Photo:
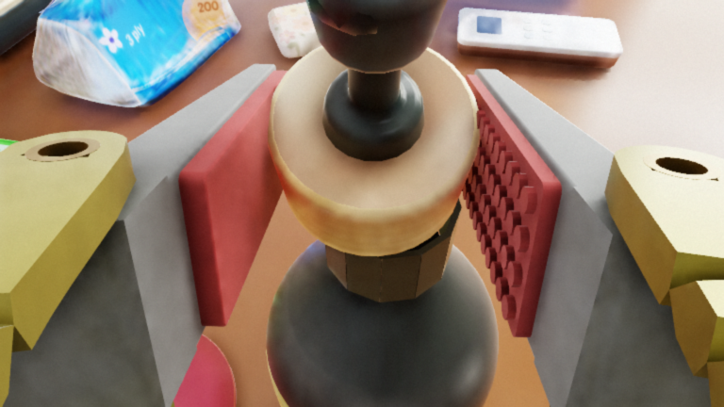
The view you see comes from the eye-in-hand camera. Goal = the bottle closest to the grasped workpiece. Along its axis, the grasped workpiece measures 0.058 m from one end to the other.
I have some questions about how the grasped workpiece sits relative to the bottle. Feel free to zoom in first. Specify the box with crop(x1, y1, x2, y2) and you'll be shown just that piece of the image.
crop(210, 0, 580, 370)
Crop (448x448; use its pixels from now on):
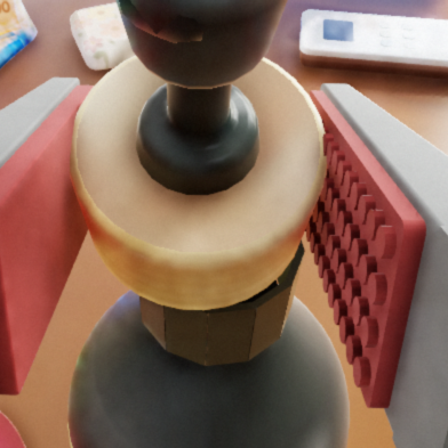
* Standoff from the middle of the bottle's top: 8.4 mm
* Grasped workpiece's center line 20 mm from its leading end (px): [197, 148]
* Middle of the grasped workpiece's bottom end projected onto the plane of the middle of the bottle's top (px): [195, 241]
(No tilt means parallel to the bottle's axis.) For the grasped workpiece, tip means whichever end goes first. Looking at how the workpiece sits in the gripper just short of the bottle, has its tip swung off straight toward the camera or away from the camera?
Its tip has swung 16° away from the camera.
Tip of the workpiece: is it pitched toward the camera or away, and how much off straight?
Away, 16°
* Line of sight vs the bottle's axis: 40°
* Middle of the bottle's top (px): [217, 241]
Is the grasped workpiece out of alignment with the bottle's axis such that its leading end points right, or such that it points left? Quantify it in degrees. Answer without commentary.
1° left
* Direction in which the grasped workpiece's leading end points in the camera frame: [0.01, 0.39, 0.92]
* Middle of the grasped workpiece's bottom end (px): [196, 210]
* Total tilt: 16°
